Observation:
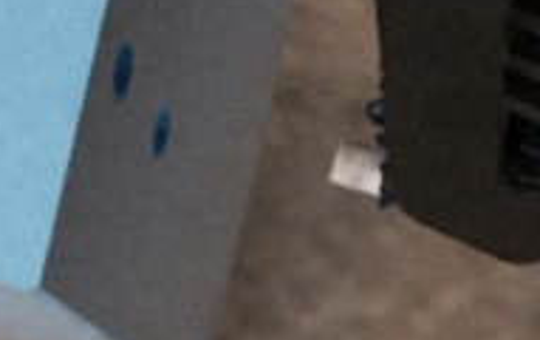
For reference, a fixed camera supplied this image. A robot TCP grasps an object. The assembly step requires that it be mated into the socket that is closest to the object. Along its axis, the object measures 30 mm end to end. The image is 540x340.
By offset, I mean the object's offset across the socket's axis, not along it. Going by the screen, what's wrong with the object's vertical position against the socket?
It's high

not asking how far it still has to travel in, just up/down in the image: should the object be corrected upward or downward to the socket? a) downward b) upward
a

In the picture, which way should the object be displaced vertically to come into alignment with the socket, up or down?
Down

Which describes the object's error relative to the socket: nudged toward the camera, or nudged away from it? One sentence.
It's nudged away from the camera.

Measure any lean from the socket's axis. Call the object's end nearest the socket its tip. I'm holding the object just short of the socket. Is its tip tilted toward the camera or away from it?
Toward the camera.

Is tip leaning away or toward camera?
toward

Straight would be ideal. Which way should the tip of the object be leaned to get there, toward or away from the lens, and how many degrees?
Away from the lens, 7.5°
